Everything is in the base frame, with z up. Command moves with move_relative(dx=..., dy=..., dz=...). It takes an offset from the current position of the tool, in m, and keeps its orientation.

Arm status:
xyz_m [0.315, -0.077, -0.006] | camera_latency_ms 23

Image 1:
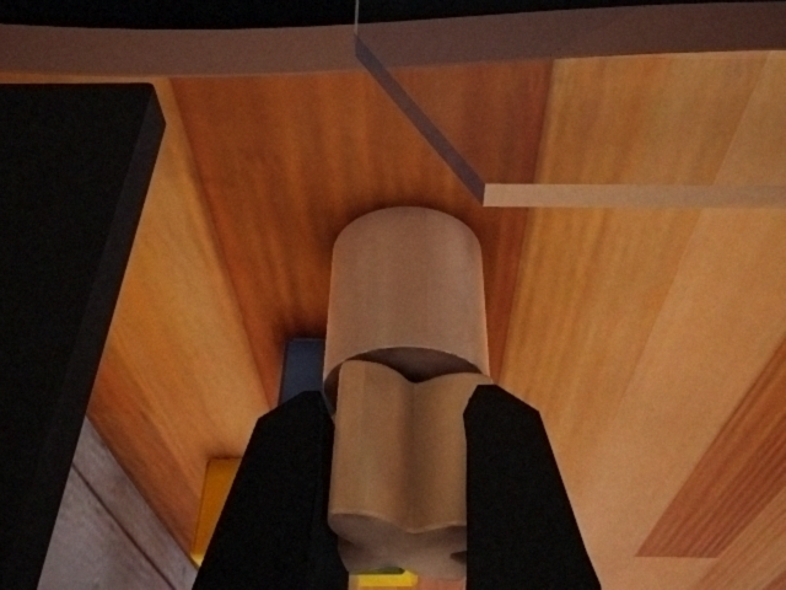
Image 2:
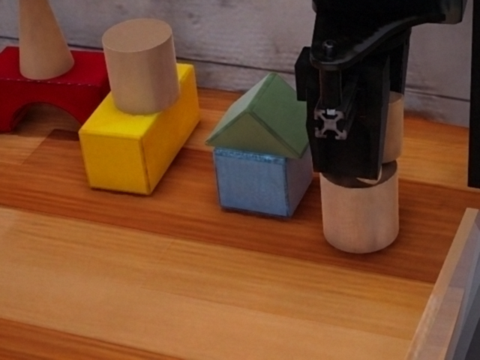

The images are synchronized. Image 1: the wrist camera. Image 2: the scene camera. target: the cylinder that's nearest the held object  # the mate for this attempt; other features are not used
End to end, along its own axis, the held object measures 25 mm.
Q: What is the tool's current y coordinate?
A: -0.077

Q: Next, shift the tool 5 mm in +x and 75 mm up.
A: move_relative(dx=0.005, dy=0.000, dz=0.075)

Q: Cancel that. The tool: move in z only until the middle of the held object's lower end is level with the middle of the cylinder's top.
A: move_relative(dx=0.000, dy=0.000, dz=-0.002)
